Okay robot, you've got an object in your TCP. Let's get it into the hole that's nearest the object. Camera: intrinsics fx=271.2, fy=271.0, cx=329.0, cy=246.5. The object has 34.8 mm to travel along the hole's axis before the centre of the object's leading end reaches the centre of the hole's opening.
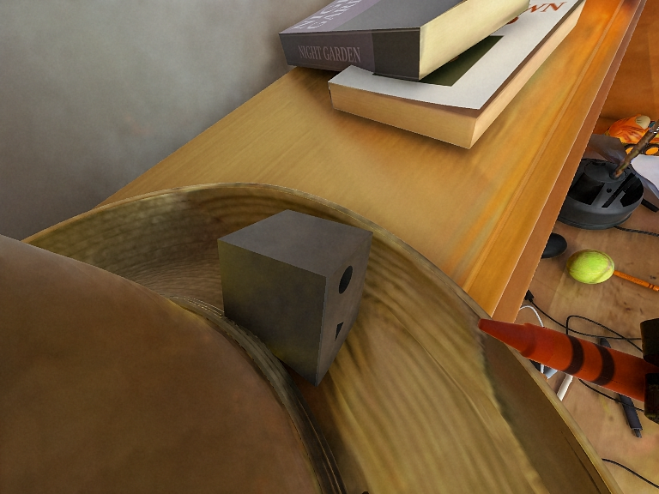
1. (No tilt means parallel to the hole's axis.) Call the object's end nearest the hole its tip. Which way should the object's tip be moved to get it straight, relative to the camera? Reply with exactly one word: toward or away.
toward
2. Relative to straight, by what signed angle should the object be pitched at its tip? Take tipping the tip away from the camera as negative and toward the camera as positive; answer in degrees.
+5°
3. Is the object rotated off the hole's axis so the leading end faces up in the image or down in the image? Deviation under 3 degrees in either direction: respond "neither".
neither
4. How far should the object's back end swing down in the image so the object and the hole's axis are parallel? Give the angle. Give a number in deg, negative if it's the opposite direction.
-1
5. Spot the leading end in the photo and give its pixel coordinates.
[478, 322]
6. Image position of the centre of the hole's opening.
[345, 279]
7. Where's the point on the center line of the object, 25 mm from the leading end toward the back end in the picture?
[616, 370]
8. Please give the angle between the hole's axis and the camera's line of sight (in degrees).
74 degrees
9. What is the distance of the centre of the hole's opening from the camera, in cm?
7.9 cm
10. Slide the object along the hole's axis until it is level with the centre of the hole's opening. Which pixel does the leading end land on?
[345, 278]
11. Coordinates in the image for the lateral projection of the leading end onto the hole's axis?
[477, 324]
